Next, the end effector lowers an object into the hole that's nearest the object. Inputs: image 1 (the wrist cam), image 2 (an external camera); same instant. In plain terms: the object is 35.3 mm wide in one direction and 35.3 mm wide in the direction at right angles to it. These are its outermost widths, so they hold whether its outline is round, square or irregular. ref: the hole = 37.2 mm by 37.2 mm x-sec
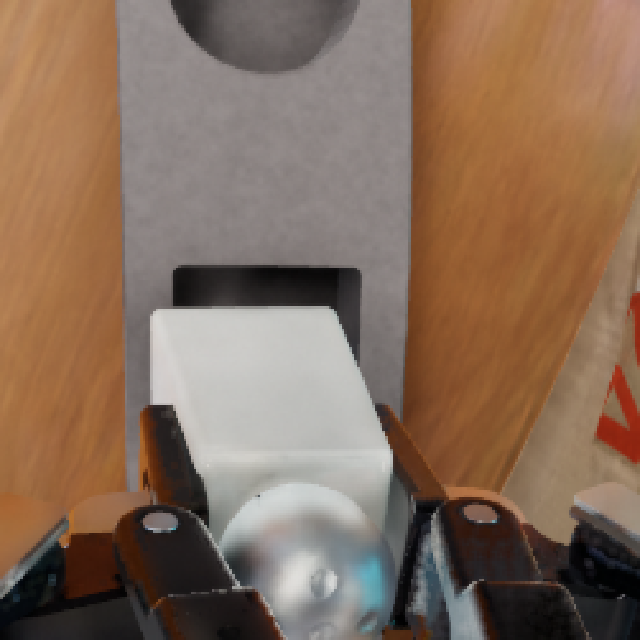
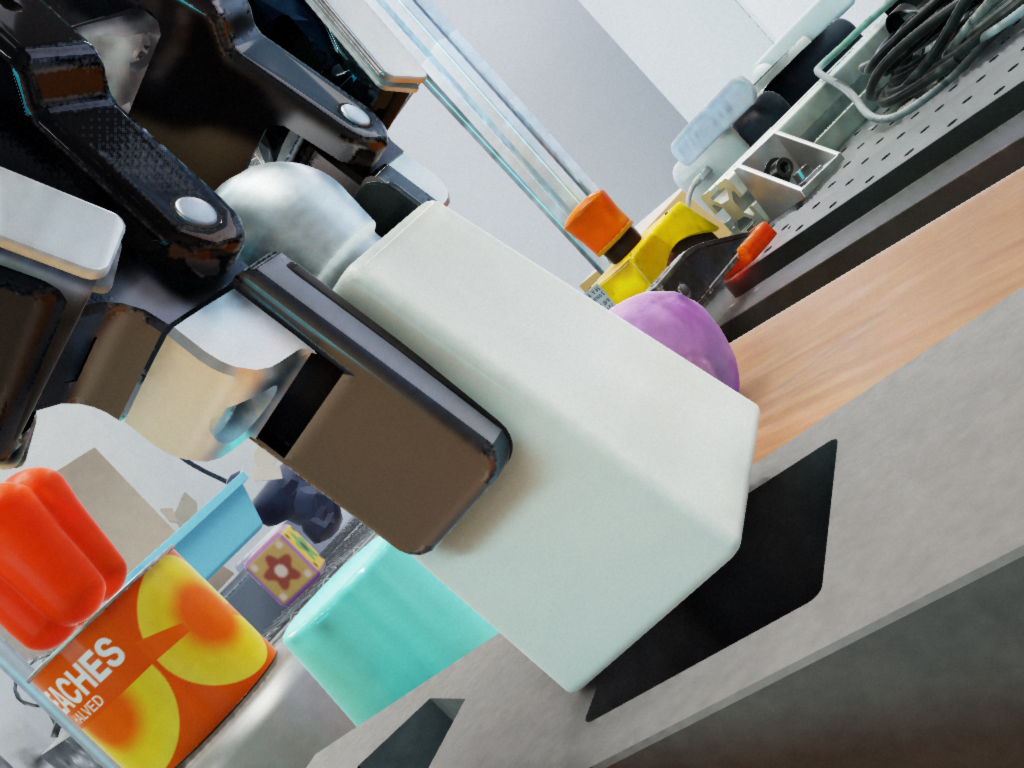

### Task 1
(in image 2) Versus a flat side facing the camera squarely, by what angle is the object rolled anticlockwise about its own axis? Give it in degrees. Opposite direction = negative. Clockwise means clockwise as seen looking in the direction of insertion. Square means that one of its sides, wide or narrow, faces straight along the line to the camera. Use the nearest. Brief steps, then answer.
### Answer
Across its leading end, its midline runs from (599,615) to (755,470)
Square to the camera, that would run from (597,650) to (746,446)
So it's rolled about 34° clockwise
Answer: -34
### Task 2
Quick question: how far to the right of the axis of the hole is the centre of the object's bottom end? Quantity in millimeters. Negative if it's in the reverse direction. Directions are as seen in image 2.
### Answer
-1.9
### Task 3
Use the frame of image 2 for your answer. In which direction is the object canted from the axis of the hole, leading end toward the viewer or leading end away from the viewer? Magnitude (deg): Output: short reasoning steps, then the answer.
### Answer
If it were straight, the object would be seen about 72° from end-on
It's seen about 74° from end-on
Its tail end leans 74 - 72 = 2° away from the viewer, so its leading end points toward the viewer
Answer: Toward, 2°
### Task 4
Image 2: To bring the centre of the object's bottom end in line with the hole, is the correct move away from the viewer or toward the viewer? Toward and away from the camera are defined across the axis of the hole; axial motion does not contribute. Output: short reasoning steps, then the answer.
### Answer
Image 2: leading end at (672,547), hole at (716,574)
Image 1: leading end at (241,390), hole at (266,359)
Let g be the gap along the axis, d the offset away from image 2's camera, and s the offset to the right in image 2
s ≈ -1.9 mm
In image 2 it looks 6.6 mm out along the axis: 0.94 g + 0.35 d = 6.6
In image 1 it looks -7.3 mm across the axis (right is positive): -1.0 d - 0.08 s = -7.3
Solving: g = 4.2 mm, d = 7.5 mm
Answer: Toward
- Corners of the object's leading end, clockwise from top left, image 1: (150,306), (334,304), (322,468), (151,473)
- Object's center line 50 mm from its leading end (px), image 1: (285,520)
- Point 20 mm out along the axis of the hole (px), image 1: (278,382)
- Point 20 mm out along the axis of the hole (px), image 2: (613,466)
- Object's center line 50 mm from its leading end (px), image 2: (383,332)
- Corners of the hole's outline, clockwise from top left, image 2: (645,559), (838,435), (821,595), (582,726)
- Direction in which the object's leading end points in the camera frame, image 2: [0.80, 0.60, 0.06]
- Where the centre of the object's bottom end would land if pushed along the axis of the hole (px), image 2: (692,569)
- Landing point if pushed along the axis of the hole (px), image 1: (239,385)
